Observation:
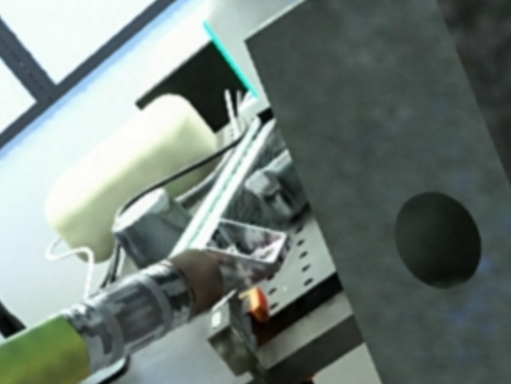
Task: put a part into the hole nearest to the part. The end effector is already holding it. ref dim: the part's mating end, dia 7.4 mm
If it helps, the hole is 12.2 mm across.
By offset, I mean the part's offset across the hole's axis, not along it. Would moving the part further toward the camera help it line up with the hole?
Yes

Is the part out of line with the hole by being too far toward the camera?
No

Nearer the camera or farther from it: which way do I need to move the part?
Nearer the camera.

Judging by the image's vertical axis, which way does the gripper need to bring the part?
Down

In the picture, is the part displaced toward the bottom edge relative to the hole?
No

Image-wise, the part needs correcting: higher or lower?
Lower

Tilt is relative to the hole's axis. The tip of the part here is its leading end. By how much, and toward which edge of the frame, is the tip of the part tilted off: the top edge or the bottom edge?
4.4° toward the top edge
